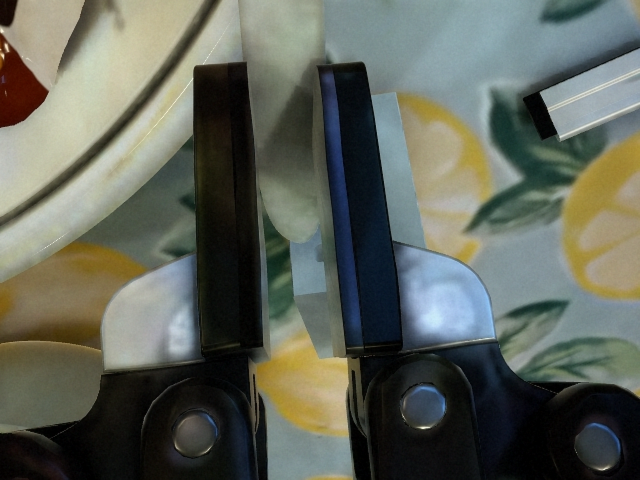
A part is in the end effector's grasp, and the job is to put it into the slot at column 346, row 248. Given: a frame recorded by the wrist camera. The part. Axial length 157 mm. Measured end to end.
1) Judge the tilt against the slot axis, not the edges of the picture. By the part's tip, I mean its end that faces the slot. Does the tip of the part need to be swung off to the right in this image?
Yes.
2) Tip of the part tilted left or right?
Left
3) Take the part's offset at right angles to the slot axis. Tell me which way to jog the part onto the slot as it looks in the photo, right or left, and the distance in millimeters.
Right, 9.8 millimeters
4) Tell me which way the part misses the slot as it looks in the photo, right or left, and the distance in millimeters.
Left, 9.8 millimeters
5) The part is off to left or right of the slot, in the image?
Left
